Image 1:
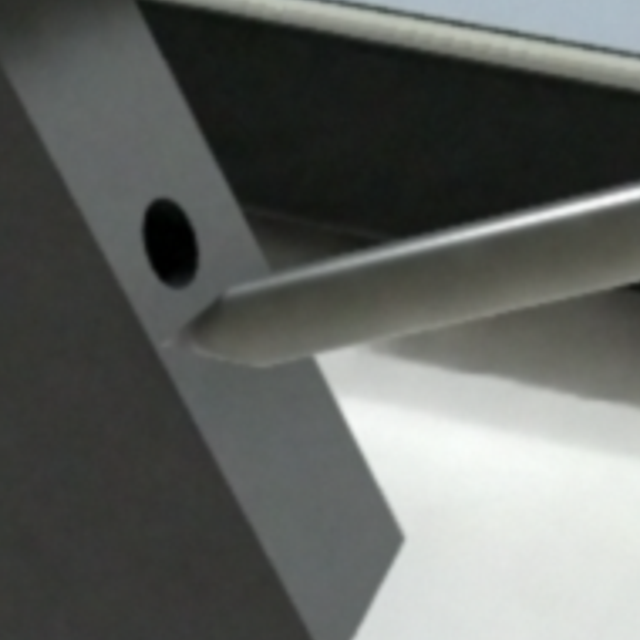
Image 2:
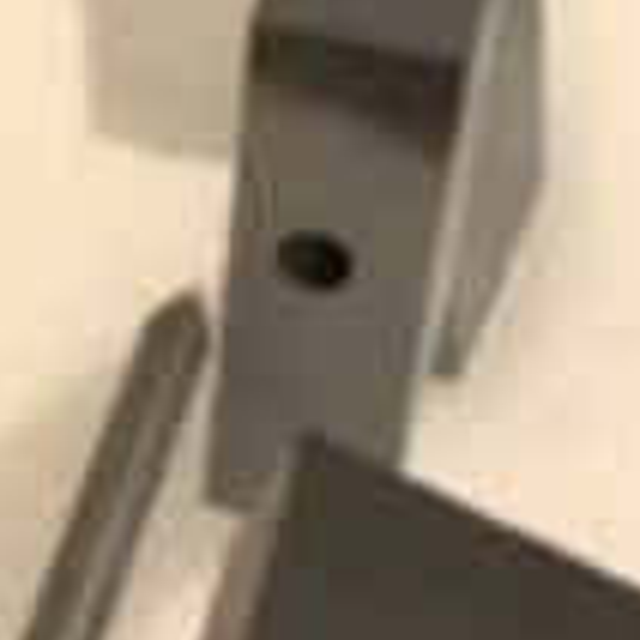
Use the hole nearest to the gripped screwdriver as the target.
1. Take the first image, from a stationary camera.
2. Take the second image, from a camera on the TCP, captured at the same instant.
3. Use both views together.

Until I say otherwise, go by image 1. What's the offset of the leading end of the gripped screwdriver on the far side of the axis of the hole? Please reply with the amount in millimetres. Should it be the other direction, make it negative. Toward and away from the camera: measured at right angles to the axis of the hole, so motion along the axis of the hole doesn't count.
-6.9
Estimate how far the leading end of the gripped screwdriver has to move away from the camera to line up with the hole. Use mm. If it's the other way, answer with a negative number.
6.9
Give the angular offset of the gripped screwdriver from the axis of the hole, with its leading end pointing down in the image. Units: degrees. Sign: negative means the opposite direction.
1.0
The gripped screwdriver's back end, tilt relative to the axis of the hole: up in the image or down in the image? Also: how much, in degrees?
1.0 deg up
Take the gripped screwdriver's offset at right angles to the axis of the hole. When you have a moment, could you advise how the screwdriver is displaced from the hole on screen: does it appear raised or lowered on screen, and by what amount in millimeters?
Lowered, 6.3 mm
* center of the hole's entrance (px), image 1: [171, 243]
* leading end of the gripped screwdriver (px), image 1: [161, 344]
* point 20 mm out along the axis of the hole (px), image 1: [431, 181]
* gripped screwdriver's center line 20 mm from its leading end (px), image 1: [429, 281]
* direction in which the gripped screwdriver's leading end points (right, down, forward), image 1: [-0.87, 0.17, 0.46]
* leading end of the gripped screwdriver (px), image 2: [198, 279]
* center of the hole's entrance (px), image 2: [313, 261]
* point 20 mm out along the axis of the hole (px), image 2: [258, 436]
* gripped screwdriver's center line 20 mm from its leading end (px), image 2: [133, 449]
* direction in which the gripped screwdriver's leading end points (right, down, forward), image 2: [0.32, -0.62, 0.72]
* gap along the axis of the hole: 2.0 mm
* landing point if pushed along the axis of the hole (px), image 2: [203, 263]
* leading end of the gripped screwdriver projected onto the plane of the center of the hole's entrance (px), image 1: [135, 350]
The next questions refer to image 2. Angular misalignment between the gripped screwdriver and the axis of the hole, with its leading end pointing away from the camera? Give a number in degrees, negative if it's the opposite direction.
1.2
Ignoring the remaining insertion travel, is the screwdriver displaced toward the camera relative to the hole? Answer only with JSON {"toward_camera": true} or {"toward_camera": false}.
{"toward_camera": false}
